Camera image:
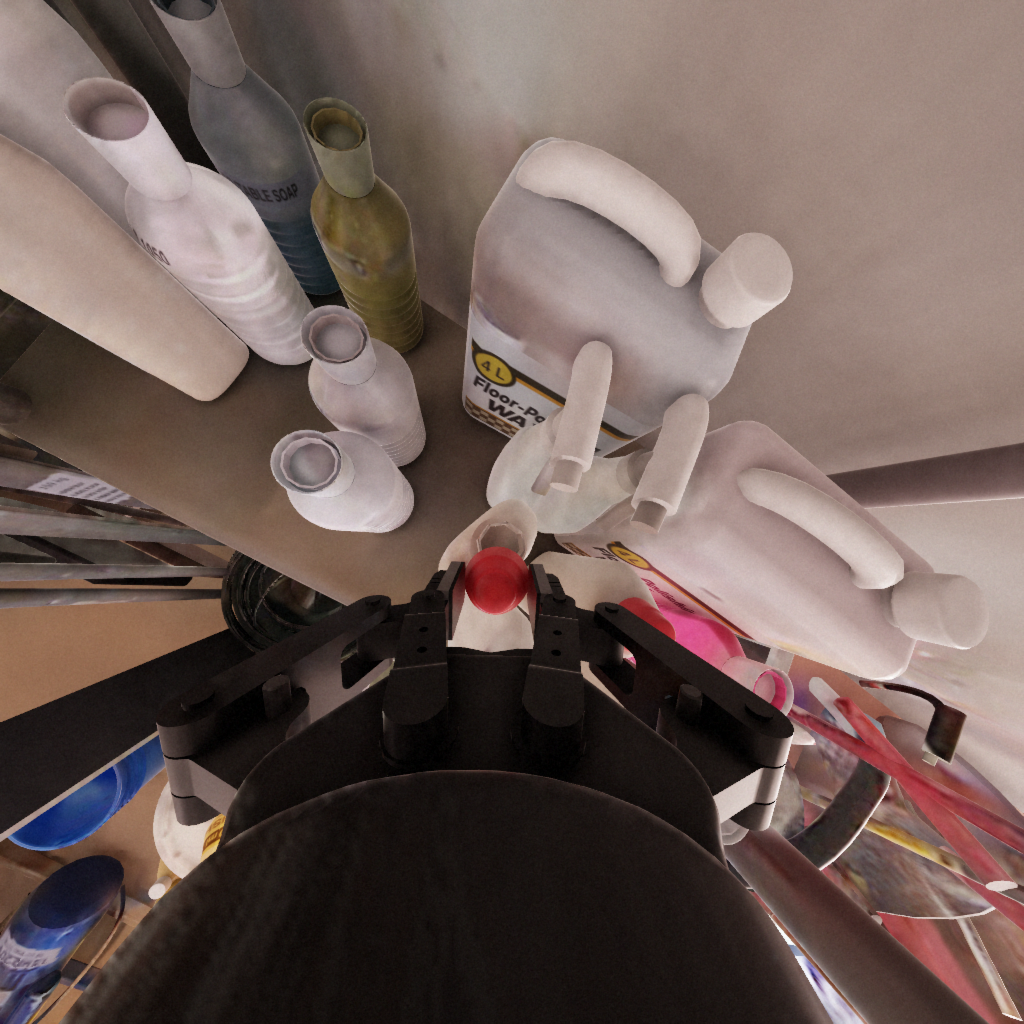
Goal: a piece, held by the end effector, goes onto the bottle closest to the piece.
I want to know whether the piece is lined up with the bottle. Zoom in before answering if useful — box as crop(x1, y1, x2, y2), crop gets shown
crop(420, 470, 630, 680)
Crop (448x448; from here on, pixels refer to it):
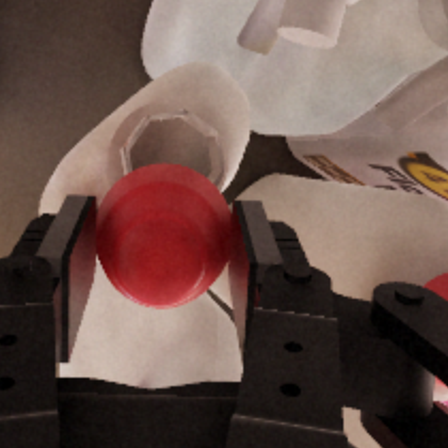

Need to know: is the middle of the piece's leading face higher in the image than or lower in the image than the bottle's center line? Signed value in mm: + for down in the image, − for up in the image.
17.7

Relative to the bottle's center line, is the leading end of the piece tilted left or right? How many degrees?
Right, 10°

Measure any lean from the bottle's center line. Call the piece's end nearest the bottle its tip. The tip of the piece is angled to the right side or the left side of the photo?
It is angled to the right side.

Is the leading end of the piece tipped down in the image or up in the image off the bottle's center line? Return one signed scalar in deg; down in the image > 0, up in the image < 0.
-3

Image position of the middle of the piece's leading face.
(164, 232)

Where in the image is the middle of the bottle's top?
(175, 160)

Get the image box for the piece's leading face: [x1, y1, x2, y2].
[94, 163, 233, 302]

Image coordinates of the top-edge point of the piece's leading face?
(164, 162)

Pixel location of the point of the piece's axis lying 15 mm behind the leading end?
(162, 245)

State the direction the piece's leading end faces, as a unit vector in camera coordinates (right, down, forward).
[-0.02, 0.02, 1.00]

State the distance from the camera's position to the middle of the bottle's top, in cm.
17.7 cm

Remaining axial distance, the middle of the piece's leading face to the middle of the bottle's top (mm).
Can't tell exactly when looking along the axis: about 4 to 22 mm. A side view would settle it.

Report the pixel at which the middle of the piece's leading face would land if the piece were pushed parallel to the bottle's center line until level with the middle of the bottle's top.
(158, 227)
